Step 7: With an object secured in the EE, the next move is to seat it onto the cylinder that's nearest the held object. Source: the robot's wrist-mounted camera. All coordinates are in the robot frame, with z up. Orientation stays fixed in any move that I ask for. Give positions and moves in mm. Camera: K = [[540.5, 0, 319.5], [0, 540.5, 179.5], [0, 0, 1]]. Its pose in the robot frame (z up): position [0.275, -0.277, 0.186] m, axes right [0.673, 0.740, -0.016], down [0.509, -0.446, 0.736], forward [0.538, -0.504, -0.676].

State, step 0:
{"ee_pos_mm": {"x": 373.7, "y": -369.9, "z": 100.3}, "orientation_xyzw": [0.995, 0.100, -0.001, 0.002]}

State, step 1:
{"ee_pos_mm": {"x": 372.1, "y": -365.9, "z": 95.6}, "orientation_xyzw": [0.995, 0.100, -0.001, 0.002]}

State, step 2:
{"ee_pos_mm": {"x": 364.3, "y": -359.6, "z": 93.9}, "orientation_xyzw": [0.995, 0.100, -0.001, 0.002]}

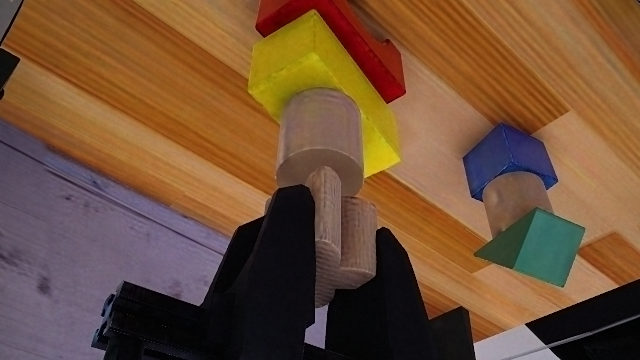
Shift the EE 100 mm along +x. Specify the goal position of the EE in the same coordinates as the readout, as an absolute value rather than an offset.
{"x": 464.3, "y": -359.6, "z": 93.9}
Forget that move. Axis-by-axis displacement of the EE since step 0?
{"x": -9.4, "y": 10.3, "z": -6.4}
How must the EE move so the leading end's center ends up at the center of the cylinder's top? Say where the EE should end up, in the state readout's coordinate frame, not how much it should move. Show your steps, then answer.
Now at {"x": 364.3, "y": -359.6, "z": 93.9}
Move by {"x": 3.9, "y": -4.3, "z": -15.3}
x: 364.3 + 3.9 = 368.2
y: -359.6 - 4.3 = -363.9
z: 93.9 - 15.3 = 78.6
So: {"x": 368.2, "y": -363.9, "z": 78.6}
